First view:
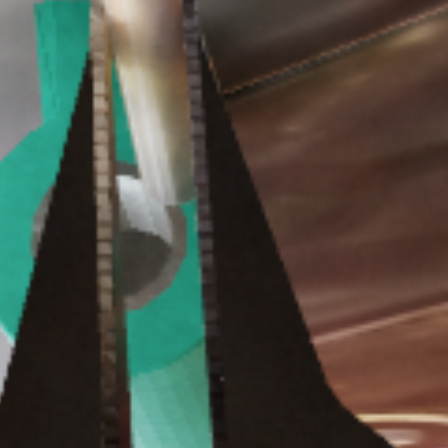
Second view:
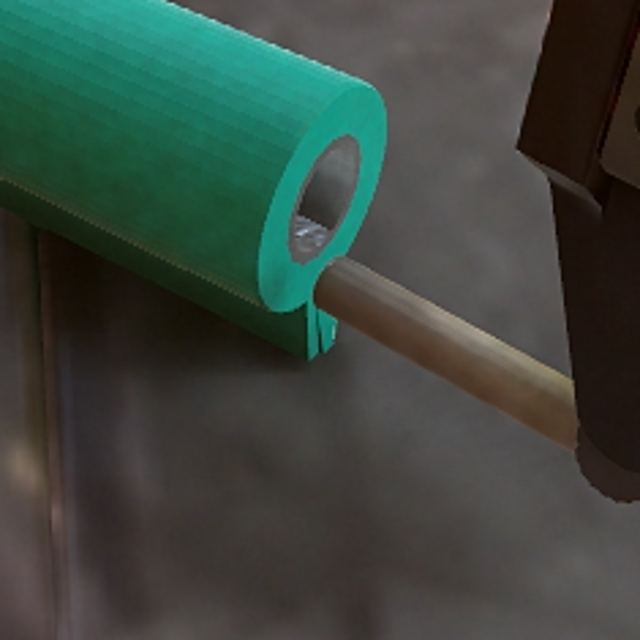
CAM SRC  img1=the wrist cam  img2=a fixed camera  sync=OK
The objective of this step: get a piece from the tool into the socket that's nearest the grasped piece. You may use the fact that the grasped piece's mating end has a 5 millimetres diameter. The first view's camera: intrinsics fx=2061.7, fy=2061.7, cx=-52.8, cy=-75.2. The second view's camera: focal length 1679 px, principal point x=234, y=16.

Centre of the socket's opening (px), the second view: x=325, y=199
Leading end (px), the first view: x=174, y=176
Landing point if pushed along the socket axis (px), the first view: x=179, y=191
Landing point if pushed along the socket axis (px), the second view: x=288, y=261
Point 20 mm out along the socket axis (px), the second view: x=534, y=293

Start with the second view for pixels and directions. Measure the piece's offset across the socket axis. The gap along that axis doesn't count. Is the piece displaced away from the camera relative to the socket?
No
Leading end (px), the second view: x=326, y=279
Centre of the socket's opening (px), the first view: x=108, y=236

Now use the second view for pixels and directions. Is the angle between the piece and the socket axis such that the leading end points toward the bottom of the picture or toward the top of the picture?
Up
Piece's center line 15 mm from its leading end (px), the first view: x=159, y=97
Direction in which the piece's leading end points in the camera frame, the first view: [0.16, 0.47, 0.87]
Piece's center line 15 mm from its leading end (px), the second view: x=481, y=365
